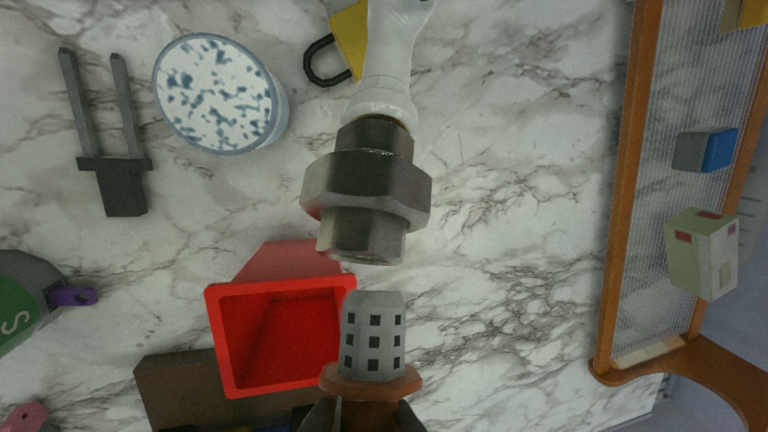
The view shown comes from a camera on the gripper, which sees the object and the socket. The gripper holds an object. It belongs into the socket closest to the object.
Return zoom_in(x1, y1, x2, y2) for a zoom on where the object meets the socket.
zoom_in(230, 142, 520, 432)
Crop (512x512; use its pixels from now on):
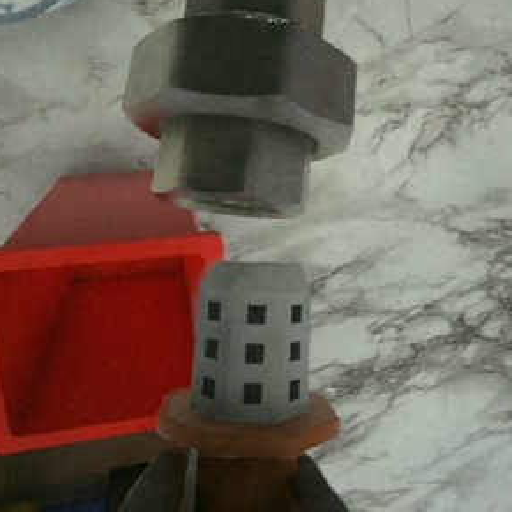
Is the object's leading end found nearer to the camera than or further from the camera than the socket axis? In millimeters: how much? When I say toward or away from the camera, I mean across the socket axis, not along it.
Can't tell exactly from this view: probably between 14.0 mm nearer and 2.0 mm nearer. A closer look or another angle would help.
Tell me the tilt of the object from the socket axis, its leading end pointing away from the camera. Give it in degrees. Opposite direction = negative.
-1
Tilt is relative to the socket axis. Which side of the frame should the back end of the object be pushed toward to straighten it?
Left
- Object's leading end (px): [255, 262]
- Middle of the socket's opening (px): [230, 208]
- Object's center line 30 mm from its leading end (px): [244, 476]
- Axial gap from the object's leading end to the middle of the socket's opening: 8.5 mm
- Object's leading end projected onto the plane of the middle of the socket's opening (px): [261, 209]
